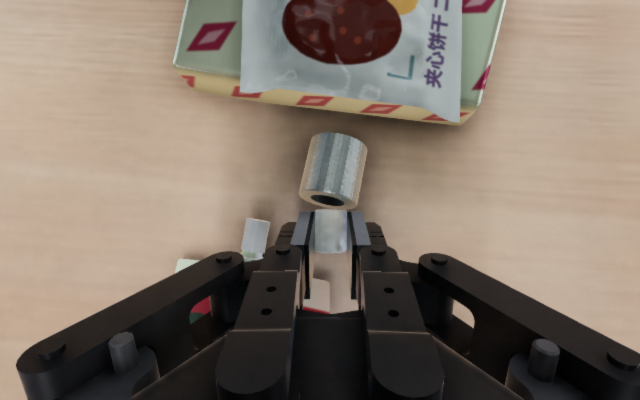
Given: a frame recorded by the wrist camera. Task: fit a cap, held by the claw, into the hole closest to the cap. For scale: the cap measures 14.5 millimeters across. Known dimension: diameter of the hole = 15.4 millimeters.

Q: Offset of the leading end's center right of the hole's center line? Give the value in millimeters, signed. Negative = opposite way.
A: 2.3
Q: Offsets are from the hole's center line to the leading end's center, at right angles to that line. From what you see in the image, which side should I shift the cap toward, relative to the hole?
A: The left
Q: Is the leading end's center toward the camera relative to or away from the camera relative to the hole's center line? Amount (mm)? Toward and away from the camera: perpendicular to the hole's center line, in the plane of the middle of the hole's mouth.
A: 1.6 mm away
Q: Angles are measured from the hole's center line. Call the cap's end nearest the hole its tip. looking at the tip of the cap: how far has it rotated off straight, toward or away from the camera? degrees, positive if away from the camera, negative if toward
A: -15°
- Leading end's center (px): (330,209)
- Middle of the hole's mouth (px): (327,200)
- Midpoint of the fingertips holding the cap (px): (331,238)
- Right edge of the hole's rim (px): (344,204)
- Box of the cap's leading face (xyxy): [314, 209, 347, 210]
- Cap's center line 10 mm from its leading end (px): (330,231)
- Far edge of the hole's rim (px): (326,204)
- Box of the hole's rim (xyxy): [310, 194, 344, 206]
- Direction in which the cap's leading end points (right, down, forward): [0.01, -1.00, 0.00]
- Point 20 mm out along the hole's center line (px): (318,244)
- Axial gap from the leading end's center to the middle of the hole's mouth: 3.4 mm
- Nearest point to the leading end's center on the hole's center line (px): (325,207)
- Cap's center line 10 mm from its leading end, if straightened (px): (326,231)
